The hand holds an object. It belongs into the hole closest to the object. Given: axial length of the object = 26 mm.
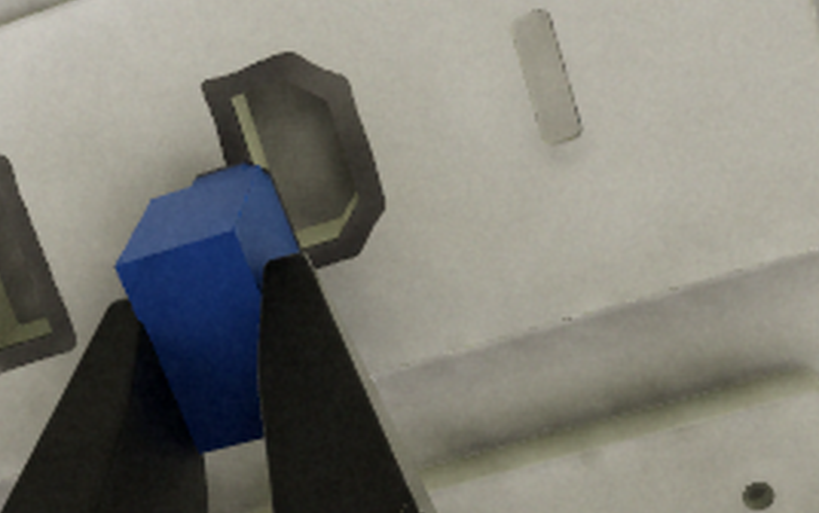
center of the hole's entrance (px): (300, 164)
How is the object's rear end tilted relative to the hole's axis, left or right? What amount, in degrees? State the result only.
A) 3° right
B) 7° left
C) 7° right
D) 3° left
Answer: D
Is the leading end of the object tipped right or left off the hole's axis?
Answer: right
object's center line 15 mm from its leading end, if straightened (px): (243, 265)
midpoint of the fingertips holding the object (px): (219, 308)
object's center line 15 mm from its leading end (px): (235, 293)
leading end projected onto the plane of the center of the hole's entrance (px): (259, 226)
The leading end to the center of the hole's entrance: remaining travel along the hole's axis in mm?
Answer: Hard to tell from nearly end-on: roughly 0 to 13 mm. A look from the side would help.
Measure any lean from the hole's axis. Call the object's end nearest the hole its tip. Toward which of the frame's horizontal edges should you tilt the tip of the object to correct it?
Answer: Toward the bottom edge
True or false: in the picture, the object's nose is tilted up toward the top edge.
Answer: True
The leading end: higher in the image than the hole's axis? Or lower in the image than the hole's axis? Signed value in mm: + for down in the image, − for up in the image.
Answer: 7.1
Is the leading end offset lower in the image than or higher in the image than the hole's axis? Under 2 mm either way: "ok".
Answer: lower
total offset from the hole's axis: 8.3 mm
